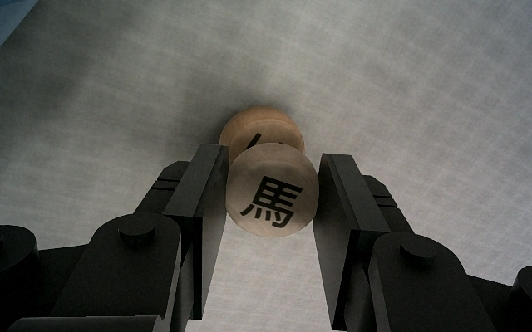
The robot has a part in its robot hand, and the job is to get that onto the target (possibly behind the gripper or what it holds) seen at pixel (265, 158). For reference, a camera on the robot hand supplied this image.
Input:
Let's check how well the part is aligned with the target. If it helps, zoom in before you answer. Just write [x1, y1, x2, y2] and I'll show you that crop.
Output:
[180, 60, 360, 240]
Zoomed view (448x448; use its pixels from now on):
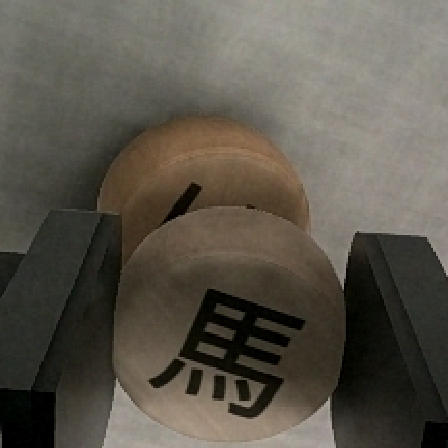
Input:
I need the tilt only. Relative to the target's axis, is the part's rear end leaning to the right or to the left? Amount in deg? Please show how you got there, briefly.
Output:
Leading end at (229, 300)
10 mm back along its center line: (227, 353)
If it were straight, that would be at (252, 354)
The difference has a component of 22.6 px to the left
At about 9.8 px/mm, that's 22.6 / 9.8 = 2.3 mm
Its rear end leans asin(2.3 / 10) = 13° that way, so its leading end points to the right
Answer: 13° left
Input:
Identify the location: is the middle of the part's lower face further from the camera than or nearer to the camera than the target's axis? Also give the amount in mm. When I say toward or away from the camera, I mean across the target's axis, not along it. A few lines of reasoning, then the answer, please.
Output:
Leading end at (229, 300), target at (212, 245)
Gap along the axis ≈ 7.4 mm
Pushed straight on, it lands at (214, 264)
Its miss has a component of 18.4 px further from the camera
Scale that way ≈ 7.04 px/mm
Offset = 18.4 / 7.04 = 2.6 mm
Answer: 2.6 mm further
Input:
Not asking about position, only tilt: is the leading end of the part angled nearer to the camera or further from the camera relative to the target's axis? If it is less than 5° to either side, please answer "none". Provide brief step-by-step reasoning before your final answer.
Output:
Leading end at (229, 300)
10 mm back along its center line: (227, 353)
If it were straight, that would be at (252, 354)
The difference has a component of 9.0 px nearer to the camera
At about 7.42 px/mm, that's 9.0 / 7.42 = 1.2 mm
Its rear end leans asin(1.2 / 10) = 7° that way, so its leading end points further from the camera
Answer: Further
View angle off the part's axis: 33°
